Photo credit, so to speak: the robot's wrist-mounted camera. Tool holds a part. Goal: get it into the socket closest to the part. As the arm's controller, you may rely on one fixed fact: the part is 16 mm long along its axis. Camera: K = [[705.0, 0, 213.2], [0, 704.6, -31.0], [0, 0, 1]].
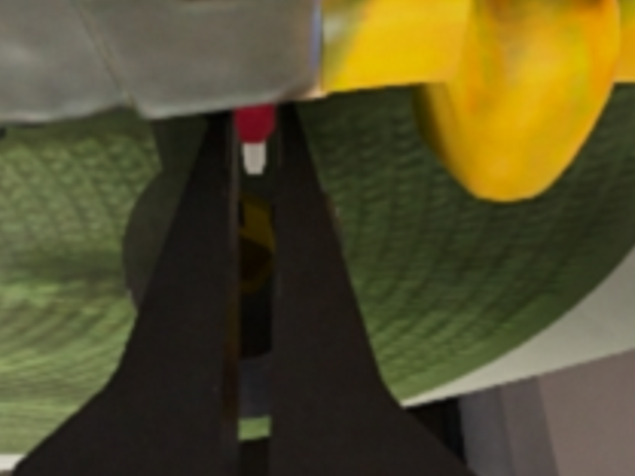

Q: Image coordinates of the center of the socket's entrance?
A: (231, 239)
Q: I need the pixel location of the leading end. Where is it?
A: (253, 167)
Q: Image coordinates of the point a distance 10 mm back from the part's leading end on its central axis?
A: (252, 123)
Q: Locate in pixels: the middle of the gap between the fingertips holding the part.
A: (252, 79)
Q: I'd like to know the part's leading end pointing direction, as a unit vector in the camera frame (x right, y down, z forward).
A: [0.06, 0.66, 0.75]
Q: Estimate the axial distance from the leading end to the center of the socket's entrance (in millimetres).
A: 2.4 mm
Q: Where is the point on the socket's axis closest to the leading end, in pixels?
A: (230, 228)
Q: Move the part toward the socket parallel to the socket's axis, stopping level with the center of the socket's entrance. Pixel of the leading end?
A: (255, 178)
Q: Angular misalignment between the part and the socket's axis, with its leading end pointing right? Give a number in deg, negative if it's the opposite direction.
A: -1
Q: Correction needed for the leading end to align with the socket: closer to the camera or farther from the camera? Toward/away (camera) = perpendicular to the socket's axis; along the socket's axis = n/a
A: Closer
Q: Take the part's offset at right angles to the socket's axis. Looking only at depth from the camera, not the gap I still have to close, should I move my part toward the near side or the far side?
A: Toward the near side.
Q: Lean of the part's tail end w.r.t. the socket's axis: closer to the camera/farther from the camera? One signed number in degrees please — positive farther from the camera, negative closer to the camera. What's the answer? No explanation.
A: -4
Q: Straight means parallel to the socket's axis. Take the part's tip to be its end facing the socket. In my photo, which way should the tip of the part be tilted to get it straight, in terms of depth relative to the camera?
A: Toward the camera
